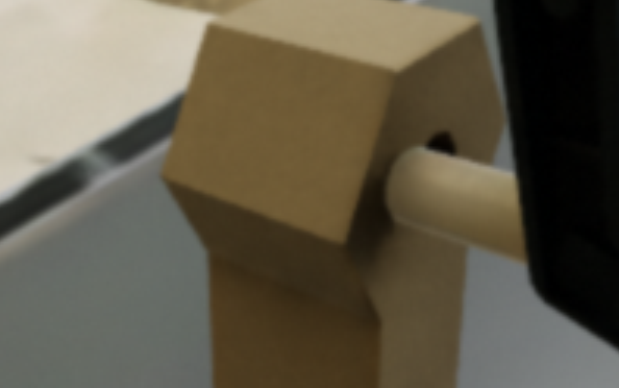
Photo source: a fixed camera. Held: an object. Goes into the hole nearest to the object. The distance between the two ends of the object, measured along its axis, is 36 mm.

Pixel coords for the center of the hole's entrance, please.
x=432, y=175

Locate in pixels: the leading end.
x=401, y=182

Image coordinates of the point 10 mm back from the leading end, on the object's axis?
x=499, y=212

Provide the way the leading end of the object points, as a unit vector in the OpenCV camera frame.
[-0.73, -0.21, 0.65]

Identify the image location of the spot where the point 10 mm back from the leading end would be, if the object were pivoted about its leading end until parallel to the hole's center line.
x=500, y=213

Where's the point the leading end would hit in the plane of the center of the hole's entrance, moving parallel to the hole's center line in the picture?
x=396, y=180

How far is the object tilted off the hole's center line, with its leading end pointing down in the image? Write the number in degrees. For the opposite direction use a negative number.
0

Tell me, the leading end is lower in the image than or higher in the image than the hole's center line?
lower

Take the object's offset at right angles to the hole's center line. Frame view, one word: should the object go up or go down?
up

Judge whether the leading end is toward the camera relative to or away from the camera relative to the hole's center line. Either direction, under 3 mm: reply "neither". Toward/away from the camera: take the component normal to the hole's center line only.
toward

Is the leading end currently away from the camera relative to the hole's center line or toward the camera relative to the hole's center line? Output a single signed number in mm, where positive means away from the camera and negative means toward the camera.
-7.7
